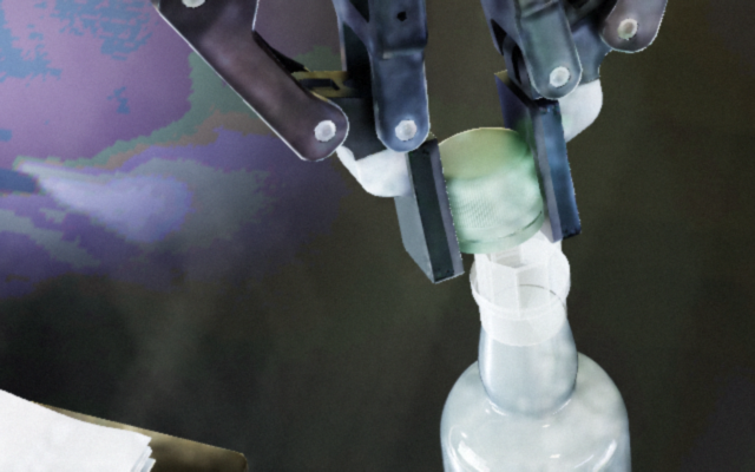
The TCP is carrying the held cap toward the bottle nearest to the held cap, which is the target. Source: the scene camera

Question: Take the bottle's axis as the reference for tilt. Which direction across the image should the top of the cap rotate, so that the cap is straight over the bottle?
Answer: Right

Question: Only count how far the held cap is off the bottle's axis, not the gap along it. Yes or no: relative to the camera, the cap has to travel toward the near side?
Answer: No

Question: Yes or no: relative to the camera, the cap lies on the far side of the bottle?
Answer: No

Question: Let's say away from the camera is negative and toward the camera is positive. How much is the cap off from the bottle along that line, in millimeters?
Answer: +3.4 mm

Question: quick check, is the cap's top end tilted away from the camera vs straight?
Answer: yes

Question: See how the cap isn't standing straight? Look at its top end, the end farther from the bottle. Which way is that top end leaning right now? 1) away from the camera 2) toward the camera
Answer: 1

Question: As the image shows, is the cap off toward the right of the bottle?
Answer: No

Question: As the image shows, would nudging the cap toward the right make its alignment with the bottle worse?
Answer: No

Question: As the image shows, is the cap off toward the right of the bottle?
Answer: No
